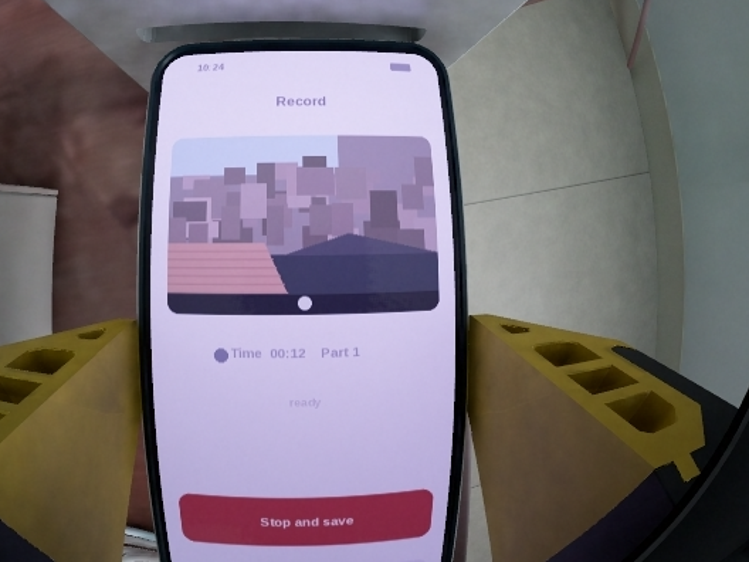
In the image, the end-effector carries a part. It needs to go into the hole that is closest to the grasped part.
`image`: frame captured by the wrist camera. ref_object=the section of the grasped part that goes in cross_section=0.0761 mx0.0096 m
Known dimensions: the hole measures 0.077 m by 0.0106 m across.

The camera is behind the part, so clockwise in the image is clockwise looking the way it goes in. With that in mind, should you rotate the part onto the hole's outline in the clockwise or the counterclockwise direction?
Rotate it in the clockwise direction.

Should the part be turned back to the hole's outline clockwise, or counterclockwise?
clockwise

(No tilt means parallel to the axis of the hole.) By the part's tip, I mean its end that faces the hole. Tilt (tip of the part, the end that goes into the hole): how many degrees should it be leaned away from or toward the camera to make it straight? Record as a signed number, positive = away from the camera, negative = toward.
-10°

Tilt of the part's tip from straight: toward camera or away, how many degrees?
Away, 10°

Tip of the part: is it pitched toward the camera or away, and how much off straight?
Away, 10°

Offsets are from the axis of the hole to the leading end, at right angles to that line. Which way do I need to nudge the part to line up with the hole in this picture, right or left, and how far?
Left, 5 mm
